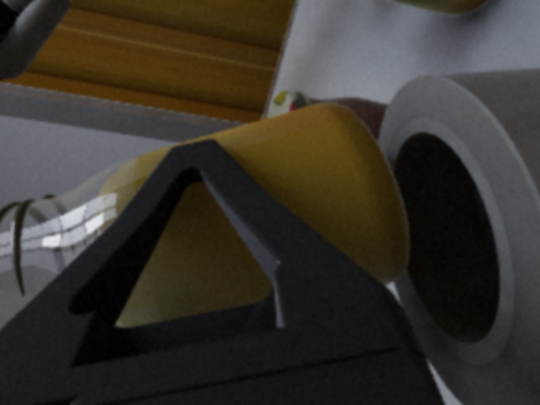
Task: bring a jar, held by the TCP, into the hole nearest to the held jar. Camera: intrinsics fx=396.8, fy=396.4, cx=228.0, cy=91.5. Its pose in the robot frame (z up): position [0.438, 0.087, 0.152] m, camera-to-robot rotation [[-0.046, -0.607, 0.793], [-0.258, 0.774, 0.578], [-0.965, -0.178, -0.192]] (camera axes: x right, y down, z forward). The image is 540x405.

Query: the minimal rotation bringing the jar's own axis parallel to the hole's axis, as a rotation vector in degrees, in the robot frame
[8, 9, -3]

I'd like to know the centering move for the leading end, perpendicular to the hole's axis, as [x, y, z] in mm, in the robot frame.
[-15.6, 6.1, -1.8]

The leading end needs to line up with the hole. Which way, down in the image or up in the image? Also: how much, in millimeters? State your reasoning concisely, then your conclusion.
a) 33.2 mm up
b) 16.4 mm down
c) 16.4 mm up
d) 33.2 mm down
Leading end at x=367, y=182, hole at x=433, y=229
Gap along the axis ≈ 18.0 mm
Pushed straight in, it lands at x=418, y=179
Its miss has a component of 50.8 px up in the image
Scale that way ≈ 3.09 px/mm
Offset = 50.8 / 3.09 = 16.4 mm
Answer: b

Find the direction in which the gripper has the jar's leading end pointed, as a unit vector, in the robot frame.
[0.16, -0.42, -0.89]

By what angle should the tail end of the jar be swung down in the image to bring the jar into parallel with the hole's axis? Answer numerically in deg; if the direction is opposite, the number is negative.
-12

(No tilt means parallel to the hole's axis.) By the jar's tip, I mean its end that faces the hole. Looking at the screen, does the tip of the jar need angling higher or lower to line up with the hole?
Lower
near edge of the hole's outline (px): x=493, y=233
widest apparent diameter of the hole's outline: 217 px
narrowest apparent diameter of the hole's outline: 93 px
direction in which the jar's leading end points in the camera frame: [0.96, -0.27, 0.05]
